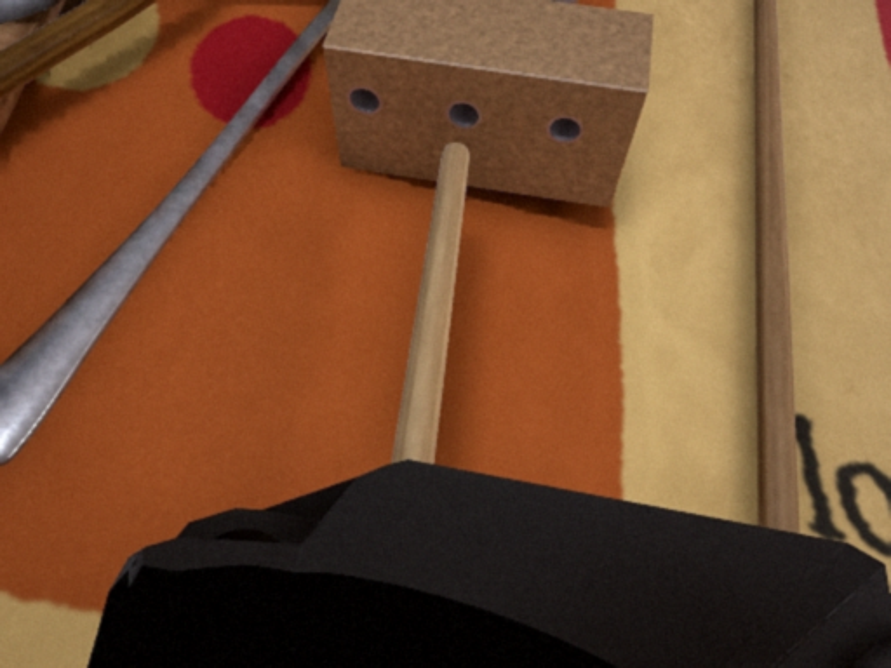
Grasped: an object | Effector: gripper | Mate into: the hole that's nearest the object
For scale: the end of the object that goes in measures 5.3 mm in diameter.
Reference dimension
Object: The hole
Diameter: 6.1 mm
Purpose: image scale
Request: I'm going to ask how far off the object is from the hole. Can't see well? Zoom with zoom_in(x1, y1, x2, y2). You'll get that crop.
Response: zoom_in(320, 40, 550, 270)
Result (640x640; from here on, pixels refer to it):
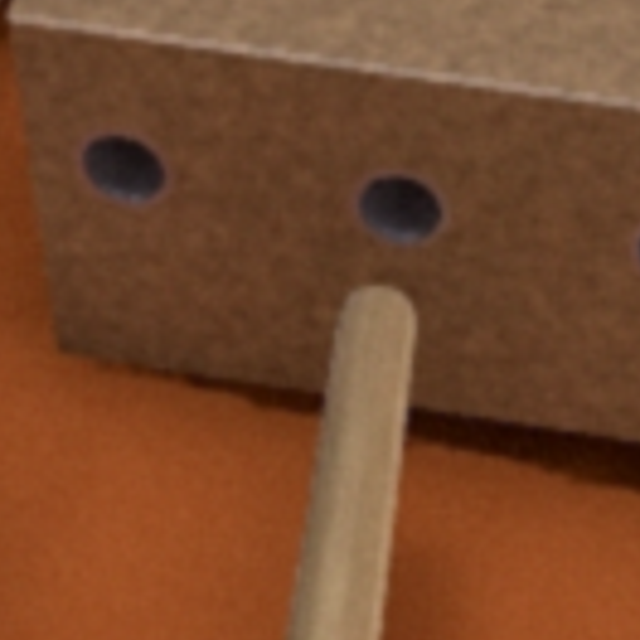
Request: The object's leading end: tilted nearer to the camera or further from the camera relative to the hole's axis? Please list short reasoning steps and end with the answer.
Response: If it were straight, the object would be seen about 46° from end-on
It's seen about 45° from end-on
Its rear end leans 46 - 45 = 1° nearer to the camera, so its leading end points further from the camera
Answer: Further
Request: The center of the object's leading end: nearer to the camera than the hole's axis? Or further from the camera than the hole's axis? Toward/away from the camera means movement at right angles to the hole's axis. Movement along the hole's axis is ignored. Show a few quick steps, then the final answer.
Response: Leading end at (379, 307), hole at (399, 209)
Gap along the axis ≈ 14.3 mm
Pushed straight in, it lands at (414, 161)
Its miss has a component of 49.9 px nearer to the camera
Scale that way ≈ 10.57 px/mm
Offset = 49.9 / 10.57 = 4.7 mm
Answer: Nearer
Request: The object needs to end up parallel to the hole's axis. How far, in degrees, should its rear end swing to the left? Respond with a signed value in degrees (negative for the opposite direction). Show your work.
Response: Leading end at (379, 307)
20 mm back along its center line: (347, 536)
If it were straight, that would be at (324, 538)
The difference has a component of 22.1 px to the right
At about 15.97 px/mm, that's 22.1 / 15.97 = 1.4 mm
Its rear end leans asin(1.4 / 20) = 4° that way, so its leading end points to the left
Answer: 4
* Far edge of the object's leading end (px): (373, 334)
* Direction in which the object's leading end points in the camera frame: [0.11, -0.85, 0.52]
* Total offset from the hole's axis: 4.7 mm
